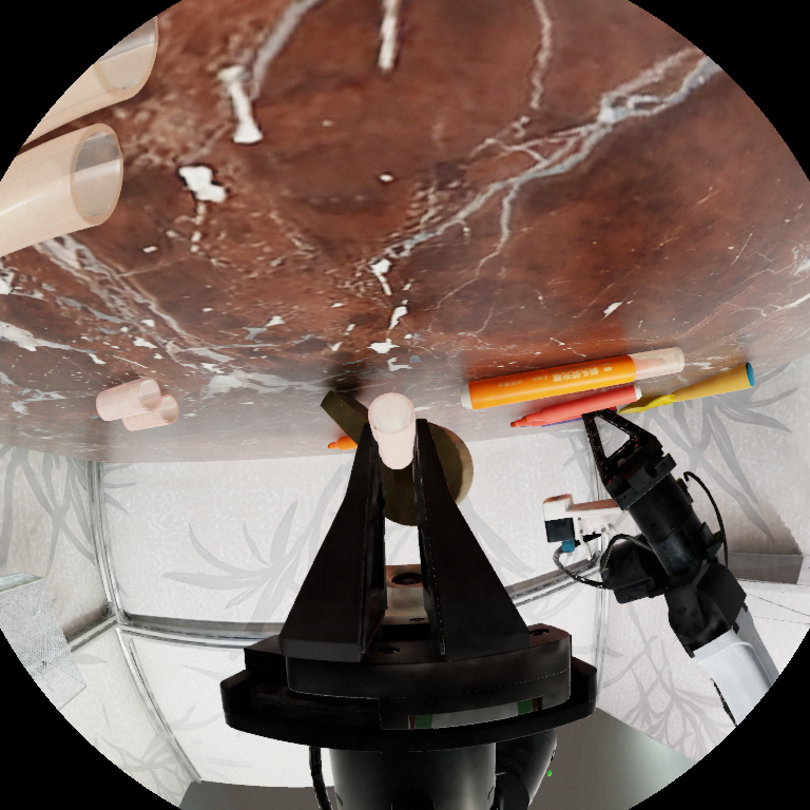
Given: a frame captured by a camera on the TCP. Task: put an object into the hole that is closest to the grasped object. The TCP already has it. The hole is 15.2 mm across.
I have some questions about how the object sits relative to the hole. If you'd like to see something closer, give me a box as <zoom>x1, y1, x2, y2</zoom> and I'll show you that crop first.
<zoom>320, 380, 480, 540</zoom>
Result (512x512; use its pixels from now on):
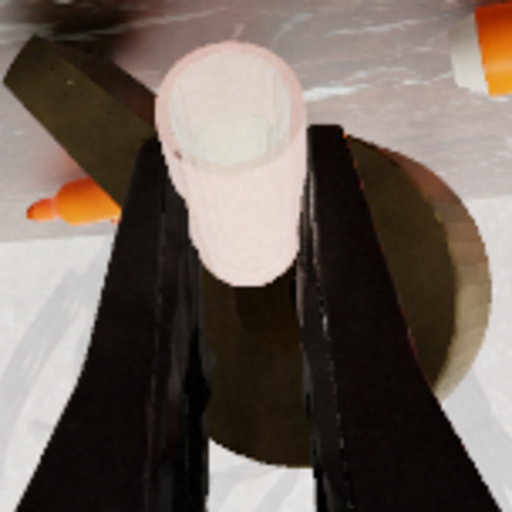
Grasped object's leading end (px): (247, 232)
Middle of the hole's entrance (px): (287, 298)
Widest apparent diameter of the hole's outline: 113 px
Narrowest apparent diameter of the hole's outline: 106 px
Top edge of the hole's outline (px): (285, 241)
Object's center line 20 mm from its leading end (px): (238, 171)
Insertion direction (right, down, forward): [0.37, 0.15, 0.92]
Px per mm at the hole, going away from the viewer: 7.0
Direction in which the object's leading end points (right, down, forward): [0.03, 0.47, 0.88]
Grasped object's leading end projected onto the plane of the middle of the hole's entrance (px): (274, 233)
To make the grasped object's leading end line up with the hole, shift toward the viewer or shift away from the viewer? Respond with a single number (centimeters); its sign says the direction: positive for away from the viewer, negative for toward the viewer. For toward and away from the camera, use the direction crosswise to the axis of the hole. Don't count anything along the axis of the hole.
-0.15
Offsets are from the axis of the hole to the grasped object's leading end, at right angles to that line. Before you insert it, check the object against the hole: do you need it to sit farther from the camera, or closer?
Closer
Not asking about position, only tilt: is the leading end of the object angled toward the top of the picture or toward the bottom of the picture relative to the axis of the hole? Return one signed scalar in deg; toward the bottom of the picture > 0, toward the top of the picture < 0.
17.6
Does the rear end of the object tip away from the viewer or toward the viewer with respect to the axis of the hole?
Toward
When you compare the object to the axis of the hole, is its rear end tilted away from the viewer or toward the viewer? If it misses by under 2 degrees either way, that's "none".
Toward
